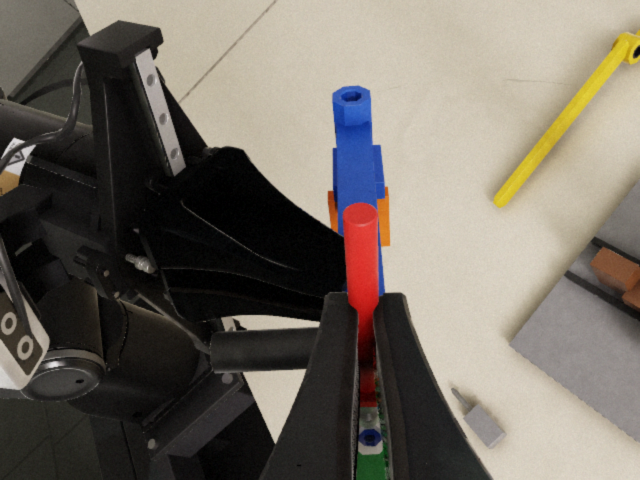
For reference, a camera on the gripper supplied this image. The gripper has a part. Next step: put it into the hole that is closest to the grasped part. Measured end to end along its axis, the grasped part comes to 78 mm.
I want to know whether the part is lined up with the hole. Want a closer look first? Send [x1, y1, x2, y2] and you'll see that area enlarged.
[310, 360, 430, 480]
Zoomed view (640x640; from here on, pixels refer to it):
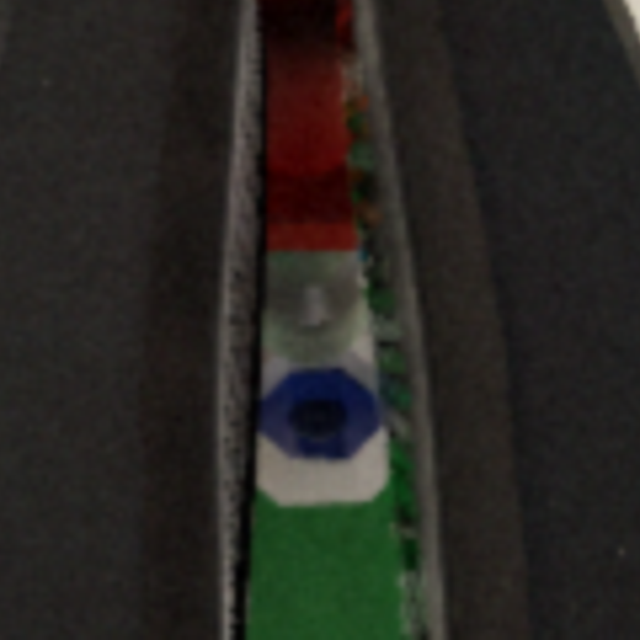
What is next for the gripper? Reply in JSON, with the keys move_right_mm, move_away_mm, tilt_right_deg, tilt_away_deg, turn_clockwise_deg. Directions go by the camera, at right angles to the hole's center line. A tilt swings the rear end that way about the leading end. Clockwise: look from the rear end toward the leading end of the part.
{"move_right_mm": 0.3, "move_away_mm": -1.8, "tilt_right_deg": -1, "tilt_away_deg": 0, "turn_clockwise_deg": 0}
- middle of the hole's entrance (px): (318, 401)
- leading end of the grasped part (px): (309, 341)
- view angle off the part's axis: 28°
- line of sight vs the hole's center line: 26°
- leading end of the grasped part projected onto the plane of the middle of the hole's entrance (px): (311, 369)
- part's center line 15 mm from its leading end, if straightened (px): (299, 190)
